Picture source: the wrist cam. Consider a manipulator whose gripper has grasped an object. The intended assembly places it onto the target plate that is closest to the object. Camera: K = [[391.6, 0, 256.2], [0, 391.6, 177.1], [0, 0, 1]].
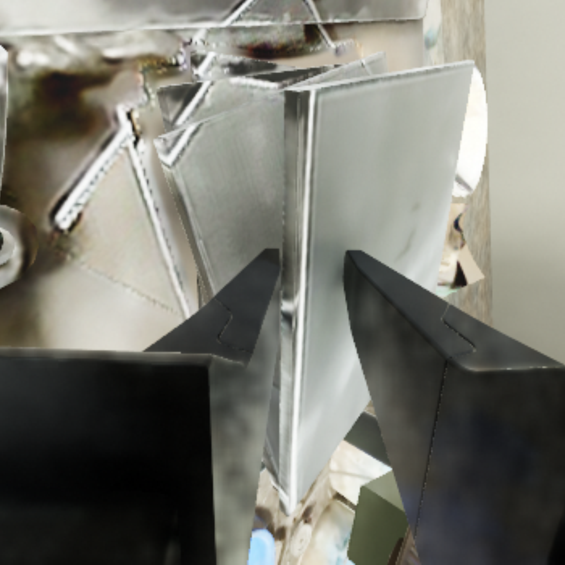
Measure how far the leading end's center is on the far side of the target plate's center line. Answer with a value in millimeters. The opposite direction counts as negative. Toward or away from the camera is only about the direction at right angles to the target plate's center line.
1

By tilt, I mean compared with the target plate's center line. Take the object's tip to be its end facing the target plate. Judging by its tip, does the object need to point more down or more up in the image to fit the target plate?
down

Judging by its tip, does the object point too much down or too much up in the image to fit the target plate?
up

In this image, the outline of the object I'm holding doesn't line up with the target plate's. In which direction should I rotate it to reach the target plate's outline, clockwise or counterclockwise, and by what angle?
Counterclockwise, 8°.

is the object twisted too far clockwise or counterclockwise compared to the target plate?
clockwise

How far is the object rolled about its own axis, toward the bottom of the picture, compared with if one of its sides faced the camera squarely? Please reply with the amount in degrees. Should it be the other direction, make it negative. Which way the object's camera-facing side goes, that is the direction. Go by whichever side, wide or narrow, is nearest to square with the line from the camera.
30

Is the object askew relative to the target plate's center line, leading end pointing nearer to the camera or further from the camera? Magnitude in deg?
Nearer, 7°

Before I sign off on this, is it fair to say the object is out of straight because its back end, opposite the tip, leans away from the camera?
Yes
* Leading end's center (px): (386, 248)
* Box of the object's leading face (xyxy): [277, 60, 465, 509]
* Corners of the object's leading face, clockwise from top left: (283, 88), (465, 60), (425, 307), (277, 509)
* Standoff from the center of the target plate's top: 18 mm
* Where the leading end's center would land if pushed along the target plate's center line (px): (342, 240)
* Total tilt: 12°
